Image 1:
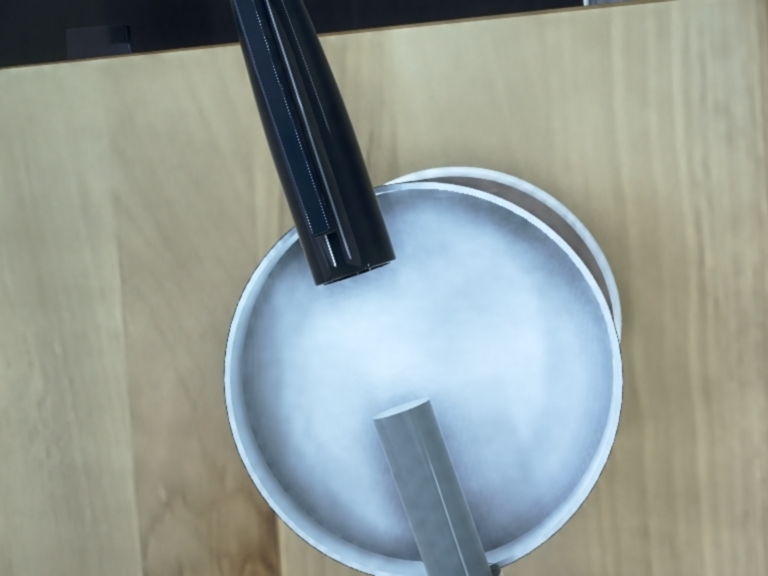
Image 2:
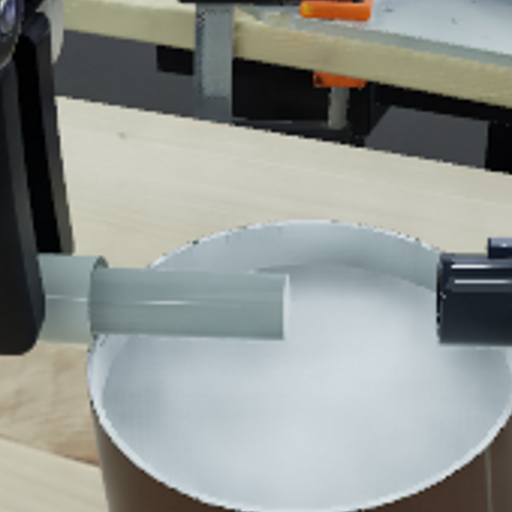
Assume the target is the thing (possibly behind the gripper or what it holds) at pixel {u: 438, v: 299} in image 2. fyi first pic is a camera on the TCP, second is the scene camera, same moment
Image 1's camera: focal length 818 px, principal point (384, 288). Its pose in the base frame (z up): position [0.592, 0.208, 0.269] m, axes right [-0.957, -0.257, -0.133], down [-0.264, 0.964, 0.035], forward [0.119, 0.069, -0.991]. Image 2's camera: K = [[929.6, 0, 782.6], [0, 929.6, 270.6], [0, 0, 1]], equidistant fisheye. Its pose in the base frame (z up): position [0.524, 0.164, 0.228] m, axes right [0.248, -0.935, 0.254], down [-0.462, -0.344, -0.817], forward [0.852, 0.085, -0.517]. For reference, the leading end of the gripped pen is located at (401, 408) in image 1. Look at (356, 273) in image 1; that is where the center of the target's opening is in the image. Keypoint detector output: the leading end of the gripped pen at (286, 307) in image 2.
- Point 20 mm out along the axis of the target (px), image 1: (400, 405)
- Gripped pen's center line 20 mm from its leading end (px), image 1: (446, 537)
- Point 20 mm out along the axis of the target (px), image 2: (290, 295)
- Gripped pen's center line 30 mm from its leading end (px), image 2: (78, 300)
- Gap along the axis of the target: 20.7 mm
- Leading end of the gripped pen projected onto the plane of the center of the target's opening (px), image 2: (437, 311)
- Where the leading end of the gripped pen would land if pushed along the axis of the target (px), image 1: (356, 274)
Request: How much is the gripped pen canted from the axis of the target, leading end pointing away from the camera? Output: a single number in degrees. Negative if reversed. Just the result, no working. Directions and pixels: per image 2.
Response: 1
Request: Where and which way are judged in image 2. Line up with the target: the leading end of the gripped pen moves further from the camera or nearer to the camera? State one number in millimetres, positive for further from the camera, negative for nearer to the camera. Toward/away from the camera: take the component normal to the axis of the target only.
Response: -1.9
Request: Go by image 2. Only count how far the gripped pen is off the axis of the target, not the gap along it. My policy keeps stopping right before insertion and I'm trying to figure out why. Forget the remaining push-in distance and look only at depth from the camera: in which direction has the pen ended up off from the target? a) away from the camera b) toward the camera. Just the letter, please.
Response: a
